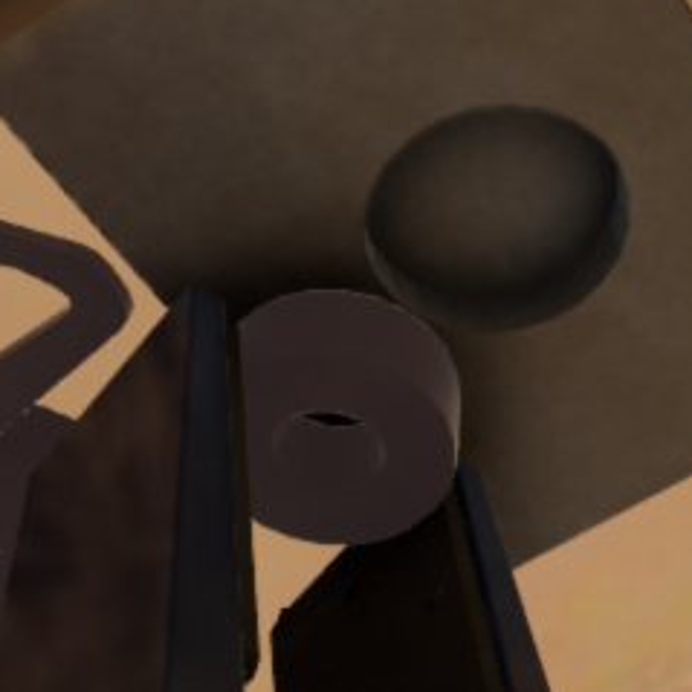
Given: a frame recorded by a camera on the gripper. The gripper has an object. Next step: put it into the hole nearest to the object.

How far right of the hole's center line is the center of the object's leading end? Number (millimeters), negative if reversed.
-17.1
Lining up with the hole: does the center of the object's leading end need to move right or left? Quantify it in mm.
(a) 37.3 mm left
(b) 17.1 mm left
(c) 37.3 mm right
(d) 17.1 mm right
d
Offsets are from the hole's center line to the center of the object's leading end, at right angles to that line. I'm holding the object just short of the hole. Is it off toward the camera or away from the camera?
It's off away from the camera.
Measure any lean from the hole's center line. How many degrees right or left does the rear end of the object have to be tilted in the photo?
9° right.
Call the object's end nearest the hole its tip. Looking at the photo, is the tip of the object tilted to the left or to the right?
To the right.
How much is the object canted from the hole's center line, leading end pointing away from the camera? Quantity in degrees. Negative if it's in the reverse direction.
-4
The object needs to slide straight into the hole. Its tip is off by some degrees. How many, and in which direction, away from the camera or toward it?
4 degrees, toward the camera.
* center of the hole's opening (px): (496, 222)
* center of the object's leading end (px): (336, 383)
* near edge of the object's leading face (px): (314, 287)
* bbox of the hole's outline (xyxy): [363, 104, 630, 333]
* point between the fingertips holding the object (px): (254, 482)
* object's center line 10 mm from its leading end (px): (327, 456)
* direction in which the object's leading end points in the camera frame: [0.16, -0.57, 0.81]
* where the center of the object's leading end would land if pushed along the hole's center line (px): (334, 363)
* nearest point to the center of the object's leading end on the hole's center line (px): (501, 241)
